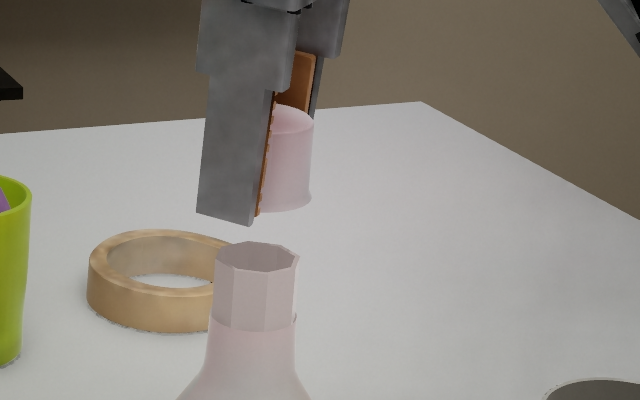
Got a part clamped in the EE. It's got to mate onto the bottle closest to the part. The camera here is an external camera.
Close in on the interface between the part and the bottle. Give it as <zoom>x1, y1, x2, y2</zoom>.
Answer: <zoom>190, 130, 360, 300</zoom>
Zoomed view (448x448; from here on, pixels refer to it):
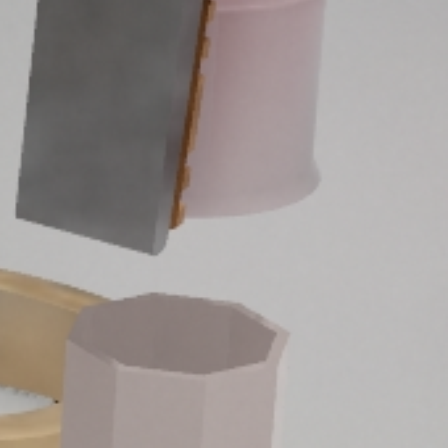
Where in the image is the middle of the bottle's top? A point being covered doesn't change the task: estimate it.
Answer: [178, 335]
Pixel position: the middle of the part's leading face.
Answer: [171, 166]
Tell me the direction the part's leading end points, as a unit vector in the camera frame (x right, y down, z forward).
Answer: [-0.08, 0.94, 0.33]
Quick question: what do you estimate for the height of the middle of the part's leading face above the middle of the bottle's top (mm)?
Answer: 19.0 mm
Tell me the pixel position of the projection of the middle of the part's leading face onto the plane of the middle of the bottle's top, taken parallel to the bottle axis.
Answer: [160, 332]
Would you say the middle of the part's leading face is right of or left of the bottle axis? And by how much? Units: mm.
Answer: left, 2.0 mm
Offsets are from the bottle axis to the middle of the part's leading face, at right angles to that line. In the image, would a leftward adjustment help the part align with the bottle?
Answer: No
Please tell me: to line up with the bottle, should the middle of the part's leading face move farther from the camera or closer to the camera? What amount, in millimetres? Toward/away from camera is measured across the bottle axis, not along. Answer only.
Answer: closer, 0.5 mm
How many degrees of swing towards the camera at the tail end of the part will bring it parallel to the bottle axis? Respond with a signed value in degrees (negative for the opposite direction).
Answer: 0.8
